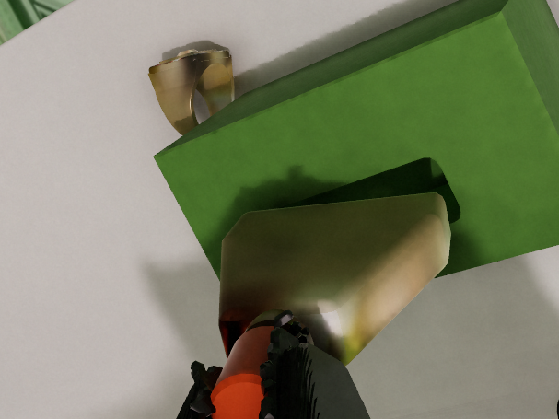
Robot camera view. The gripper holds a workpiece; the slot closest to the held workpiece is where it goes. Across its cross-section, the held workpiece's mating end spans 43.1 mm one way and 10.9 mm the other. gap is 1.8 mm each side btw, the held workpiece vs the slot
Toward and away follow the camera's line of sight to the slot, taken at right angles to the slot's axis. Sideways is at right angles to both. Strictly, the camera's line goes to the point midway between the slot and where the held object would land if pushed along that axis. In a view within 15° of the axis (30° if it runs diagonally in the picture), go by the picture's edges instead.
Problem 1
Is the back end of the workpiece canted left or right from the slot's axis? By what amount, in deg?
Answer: Right, 3°
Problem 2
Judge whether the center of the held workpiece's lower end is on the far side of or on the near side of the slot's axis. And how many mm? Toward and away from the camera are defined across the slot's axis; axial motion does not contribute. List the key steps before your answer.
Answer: Leading end at x=345, y=223, slot at x=349, y=219
Gap along the axis ≈ 2.9 mm
Pushed straight in, it lands at x=349, y=217
Its miss has a component of 2.6 px to the near side
Scale that way ≈ 4.08 px/mm
Offset = 2.6 / 4.08 = 0.6 mm
Final answer: Near side, 0.6 mm
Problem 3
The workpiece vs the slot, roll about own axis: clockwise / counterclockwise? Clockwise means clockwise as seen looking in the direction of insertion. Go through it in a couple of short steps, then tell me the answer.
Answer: Across its leading end, its midline runs from x=248, y=233 to x=448, y=213
Matched to the slot, that would run from x=257, y=256 to x=439, y=187
So it's rolled about 15° clockwise
Final answer: Clockwise
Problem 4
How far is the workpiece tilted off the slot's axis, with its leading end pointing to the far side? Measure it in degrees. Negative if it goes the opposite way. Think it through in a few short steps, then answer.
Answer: If it were straight, the workpiece would be seen about 35° from end-on
It's seen about 28° from end-on
Its back end leans 35 - 28 = 7° to the near side, so its leading end points to the far side
Final answer: 7
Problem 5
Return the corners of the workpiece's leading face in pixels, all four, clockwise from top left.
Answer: x=243, y=209, x=443, y=188, x=452, y=238, x=253, y=256
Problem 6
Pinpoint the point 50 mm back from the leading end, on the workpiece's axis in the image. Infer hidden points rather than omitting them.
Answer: x=261, y=372
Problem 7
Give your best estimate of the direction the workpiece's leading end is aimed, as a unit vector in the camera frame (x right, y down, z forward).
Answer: [0.22, -0.22, 0.95]
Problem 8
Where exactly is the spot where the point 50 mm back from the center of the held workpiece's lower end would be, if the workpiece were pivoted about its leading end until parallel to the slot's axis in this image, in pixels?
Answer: x=224, y=389
